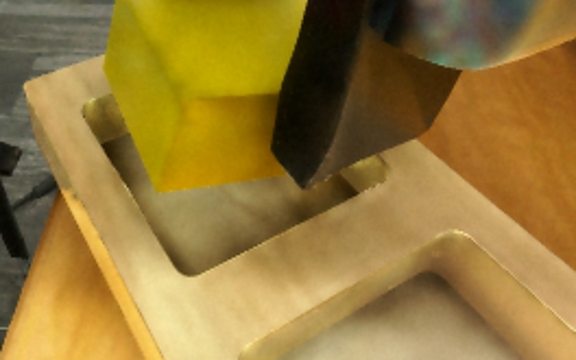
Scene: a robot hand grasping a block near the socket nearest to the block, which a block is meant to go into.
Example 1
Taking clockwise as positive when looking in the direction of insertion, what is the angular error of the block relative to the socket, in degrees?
8°
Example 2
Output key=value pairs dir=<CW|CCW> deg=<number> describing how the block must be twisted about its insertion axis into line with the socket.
dir=CCW deg=8
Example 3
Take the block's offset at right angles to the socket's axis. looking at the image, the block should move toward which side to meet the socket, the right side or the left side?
the right side
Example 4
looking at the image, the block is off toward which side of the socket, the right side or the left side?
the left side
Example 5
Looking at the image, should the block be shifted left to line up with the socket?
No
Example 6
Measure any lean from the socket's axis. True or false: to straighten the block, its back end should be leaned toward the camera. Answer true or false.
true
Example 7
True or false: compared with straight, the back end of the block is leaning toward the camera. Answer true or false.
false
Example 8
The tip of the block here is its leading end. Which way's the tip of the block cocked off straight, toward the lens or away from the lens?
Toward
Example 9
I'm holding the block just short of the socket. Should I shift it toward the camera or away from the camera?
I should shift it away from the camera.
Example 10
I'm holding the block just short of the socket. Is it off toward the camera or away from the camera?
It's off toward the camera.
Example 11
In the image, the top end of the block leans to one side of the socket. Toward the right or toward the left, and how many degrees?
Toward the right, 13°
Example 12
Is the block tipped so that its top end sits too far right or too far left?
right
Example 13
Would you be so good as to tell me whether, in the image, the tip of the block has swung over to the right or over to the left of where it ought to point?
It has swung 13° over to the left.
